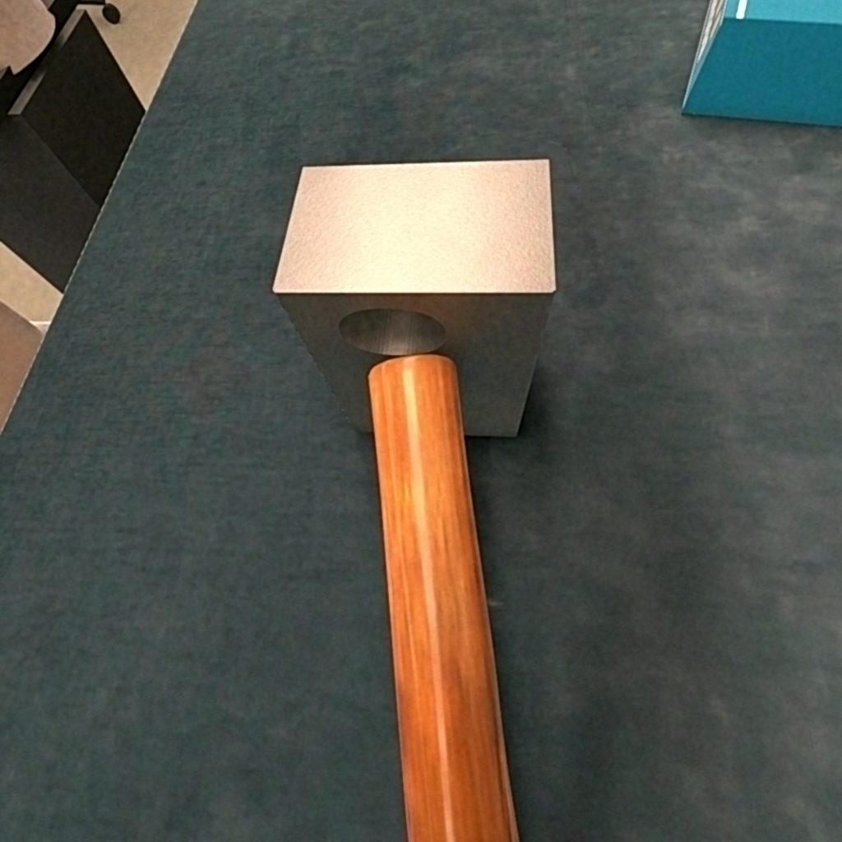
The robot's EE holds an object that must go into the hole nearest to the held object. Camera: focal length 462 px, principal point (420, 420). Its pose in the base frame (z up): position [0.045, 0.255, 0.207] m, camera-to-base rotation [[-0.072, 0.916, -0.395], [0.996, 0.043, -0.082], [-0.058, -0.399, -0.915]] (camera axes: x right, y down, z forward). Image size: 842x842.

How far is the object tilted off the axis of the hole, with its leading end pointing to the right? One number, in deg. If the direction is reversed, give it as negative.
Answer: -11
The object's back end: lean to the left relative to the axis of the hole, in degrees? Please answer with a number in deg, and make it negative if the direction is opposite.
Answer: -11
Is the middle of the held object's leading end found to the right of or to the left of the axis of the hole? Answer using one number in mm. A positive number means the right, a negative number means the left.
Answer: 7.2
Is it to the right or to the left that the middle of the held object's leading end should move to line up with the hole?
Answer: Left
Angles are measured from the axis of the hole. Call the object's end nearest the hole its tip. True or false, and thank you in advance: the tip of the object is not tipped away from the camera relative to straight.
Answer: True
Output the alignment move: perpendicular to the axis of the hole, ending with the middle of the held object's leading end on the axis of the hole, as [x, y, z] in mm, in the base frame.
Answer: [0.0, -5.8, 9.4]
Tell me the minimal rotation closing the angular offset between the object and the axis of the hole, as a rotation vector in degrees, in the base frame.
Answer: [0, -4, -11]
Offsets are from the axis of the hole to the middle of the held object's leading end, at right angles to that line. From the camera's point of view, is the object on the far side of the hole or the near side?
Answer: The far side
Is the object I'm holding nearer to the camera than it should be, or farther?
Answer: It's farther than it should be.
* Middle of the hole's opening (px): (392, 333)
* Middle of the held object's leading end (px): (411, 367)
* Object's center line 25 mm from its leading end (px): (420, 440)
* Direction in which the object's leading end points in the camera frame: [-0.12, -0.94, 0.33]
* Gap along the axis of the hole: 6.6 mm
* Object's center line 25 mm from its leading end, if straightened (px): (405, 439)
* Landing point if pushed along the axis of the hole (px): (413, 350)
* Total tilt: 12°
